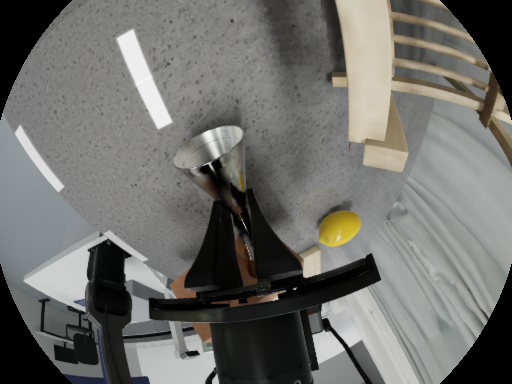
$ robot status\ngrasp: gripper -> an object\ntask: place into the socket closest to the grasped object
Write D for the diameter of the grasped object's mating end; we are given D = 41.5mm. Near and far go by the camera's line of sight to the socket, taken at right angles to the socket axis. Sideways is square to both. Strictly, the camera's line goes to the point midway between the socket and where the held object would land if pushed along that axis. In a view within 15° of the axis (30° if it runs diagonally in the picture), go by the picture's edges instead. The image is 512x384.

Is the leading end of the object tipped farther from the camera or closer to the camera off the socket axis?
Closer

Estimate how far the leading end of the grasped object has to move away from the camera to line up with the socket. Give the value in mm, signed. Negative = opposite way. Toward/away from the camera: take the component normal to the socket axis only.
-7.2

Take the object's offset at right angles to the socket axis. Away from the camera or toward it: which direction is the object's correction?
Toward the camera.

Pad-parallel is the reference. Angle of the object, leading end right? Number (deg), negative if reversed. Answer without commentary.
-1
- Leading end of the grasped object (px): [255, 241]
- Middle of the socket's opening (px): [261, 260]
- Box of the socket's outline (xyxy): [242, 243, 279, 278]
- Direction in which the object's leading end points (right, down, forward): [0.26, 0.70, 0.67]

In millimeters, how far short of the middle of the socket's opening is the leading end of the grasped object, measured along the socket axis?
Hard to tell from this far: roughly 17 to 39 mm. A closer look would settle it.
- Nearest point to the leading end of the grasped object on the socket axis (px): [254, 249]
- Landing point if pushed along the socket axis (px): [262, 253]
